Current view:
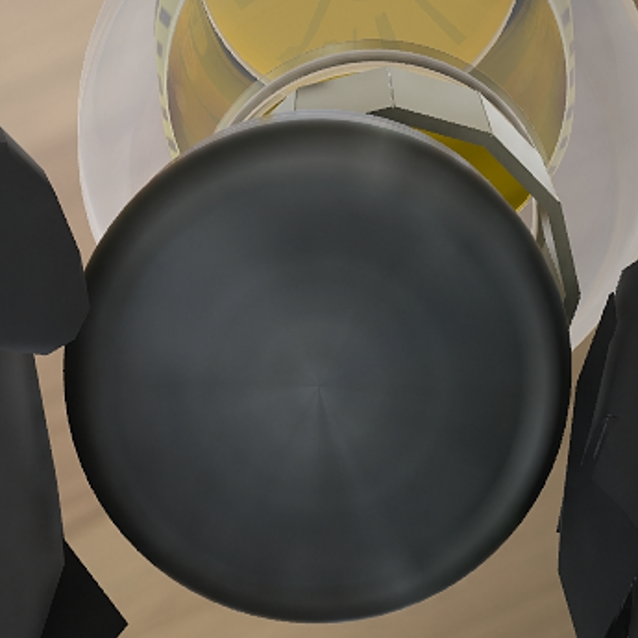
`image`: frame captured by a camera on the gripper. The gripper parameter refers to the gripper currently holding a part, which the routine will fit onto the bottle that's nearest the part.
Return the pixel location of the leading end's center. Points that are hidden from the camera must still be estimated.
(320, 340)

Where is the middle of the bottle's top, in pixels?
(388, 293)

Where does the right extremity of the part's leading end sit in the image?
(550, 332)

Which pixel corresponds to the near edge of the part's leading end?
(312, 108)

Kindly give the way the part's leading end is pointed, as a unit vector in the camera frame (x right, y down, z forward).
[-0.04, -0.12, 0.99]

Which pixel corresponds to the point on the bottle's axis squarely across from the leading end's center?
(390, 317)

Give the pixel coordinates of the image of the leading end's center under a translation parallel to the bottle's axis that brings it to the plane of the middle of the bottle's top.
(320, 315)

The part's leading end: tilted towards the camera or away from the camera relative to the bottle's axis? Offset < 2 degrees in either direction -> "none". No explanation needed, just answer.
away

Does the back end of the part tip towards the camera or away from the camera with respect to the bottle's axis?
towards

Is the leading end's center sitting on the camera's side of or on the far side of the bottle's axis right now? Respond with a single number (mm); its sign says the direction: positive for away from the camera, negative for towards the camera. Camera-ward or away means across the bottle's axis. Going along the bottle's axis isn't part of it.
2

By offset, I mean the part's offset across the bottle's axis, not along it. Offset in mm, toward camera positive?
-2 mm

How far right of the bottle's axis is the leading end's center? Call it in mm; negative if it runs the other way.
-6

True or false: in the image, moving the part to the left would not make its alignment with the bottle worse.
False
